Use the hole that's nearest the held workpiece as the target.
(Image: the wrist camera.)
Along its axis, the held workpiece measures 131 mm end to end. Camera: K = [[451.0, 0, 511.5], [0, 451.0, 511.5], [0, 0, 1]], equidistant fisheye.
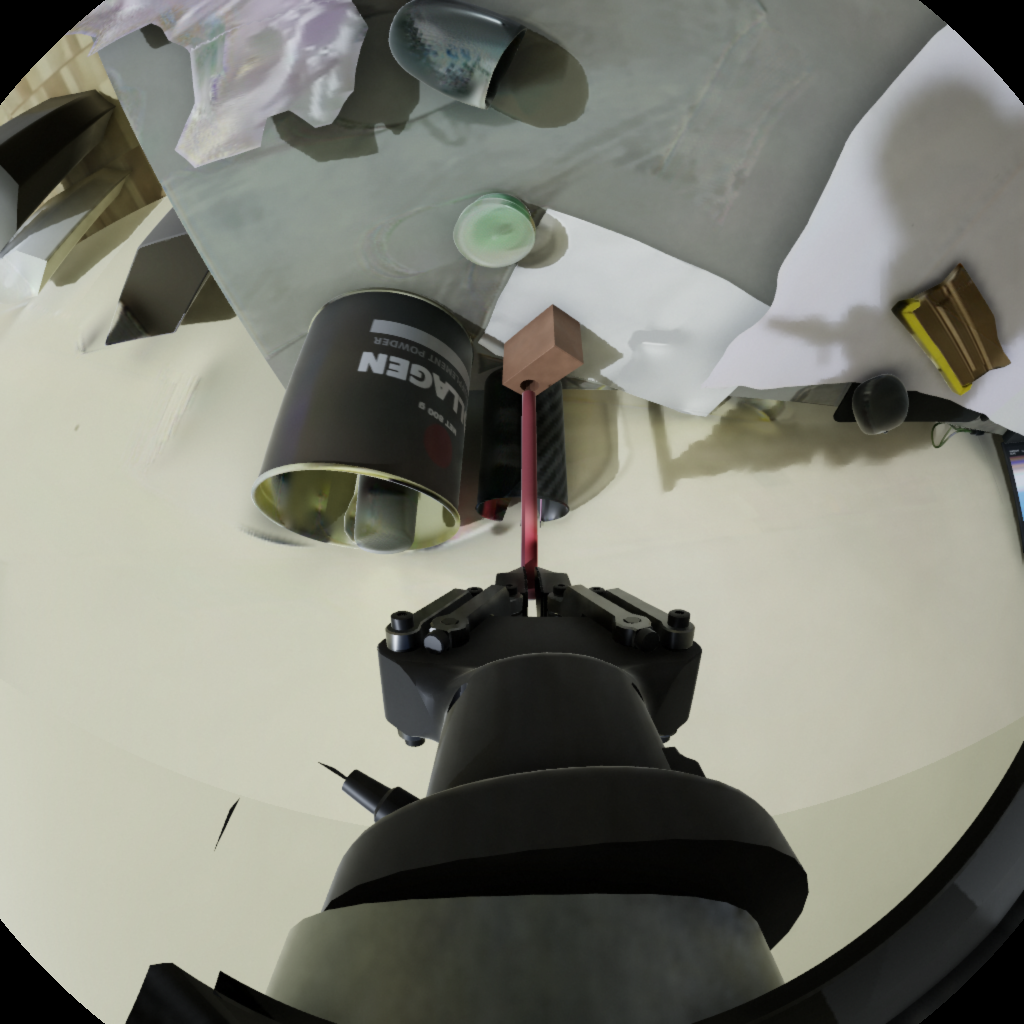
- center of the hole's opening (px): [529, 385]
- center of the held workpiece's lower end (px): [528, 393]
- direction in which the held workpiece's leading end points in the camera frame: [0.01, -0.91, 0.41]
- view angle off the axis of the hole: 51 degrees
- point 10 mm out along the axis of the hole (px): [529, 397]
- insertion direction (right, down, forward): [0.03, -0.92, 0.39]
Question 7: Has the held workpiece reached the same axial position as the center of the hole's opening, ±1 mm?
no
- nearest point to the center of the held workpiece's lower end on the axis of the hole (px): [529, 405]
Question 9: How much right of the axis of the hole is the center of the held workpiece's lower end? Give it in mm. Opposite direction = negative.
-0.5
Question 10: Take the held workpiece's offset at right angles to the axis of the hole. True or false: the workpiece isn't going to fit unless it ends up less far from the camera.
False
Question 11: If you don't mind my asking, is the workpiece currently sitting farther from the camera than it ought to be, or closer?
closer
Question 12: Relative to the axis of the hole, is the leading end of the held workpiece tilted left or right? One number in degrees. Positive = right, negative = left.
-1
